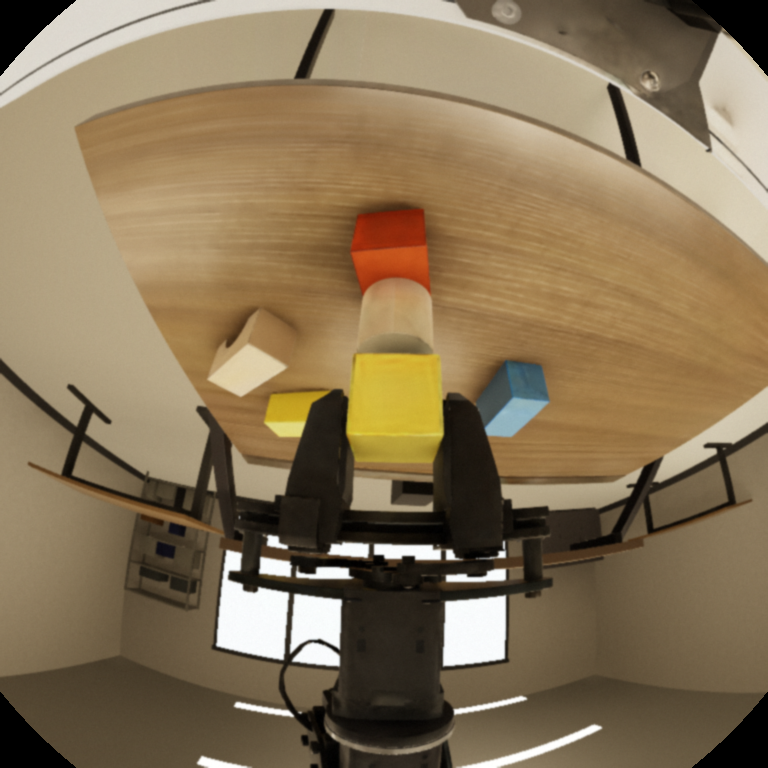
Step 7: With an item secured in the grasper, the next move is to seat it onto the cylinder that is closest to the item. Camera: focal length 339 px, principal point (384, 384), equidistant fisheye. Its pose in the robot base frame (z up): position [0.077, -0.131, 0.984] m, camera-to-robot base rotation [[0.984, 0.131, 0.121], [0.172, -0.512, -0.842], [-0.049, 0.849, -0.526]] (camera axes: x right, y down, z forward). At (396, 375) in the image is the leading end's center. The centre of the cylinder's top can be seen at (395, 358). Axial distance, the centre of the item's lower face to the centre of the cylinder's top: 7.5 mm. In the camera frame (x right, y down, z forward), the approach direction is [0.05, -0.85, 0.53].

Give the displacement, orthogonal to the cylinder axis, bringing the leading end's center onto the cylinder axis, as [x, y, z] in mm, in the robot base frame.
[-0.7, 0.0, 0.0]

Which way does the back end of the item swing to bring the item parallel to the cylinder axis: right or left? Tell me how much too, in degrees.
Left, 1 deg

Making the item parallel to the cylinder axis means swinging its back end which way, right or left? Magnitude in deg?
Left, 1 deg

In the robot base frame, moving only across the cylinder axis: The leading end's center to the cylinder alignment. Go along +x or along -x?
-x

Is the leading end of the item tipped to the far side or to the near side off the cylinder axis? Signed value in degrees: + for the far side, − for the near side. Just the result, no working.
-2

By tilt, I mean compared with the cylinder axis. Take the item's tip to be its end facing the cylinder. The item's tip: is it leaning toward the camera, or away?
toward
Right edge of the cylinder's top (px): (434, 359)
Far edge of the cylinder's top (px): (394, 379)
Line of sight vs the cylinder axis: 54 deg
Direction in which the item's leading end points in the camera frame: [0.03, -0.87, 0.49]
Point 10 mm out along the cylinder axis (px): (394, 380)
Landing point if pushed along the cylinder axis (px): (396, 358)
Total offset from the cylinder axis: 0.7 mm
